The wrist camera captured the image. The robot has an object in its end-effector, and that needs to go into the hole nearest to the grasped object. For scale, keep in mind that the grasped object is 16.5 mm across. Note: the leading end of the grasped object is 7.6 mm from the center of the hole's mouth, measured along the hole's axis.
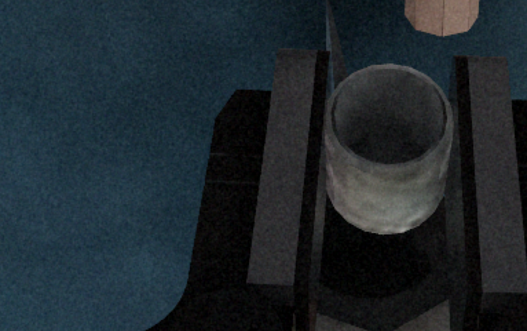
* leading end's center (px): [385, 183]
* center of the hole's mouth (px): [369, 246]
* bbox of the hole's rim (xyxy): [300, 199, 437, 298]
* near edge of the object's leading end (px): [383, 238]
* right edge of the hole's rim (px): [437, 248]
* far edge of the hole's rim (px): [370, 199]
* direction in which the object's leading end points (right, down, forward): [-0.02, 0.56, 0.83]
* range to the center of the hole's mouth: 17.5 cm
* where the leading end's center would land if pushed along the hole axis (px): [383, 223]
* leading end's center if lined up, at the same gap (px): [370, 206]
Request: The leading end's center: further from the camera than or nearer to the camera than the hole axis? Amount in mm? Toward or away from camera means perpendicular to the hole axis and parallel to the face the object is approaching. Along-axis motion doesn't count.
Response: further, 4.7 mm
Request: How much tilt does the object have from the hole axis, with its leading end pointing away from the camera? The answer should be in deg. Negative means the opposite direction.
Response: 22
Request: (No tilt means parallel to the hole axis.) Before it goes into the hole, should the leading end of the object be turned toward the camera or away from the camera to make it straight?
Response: toward
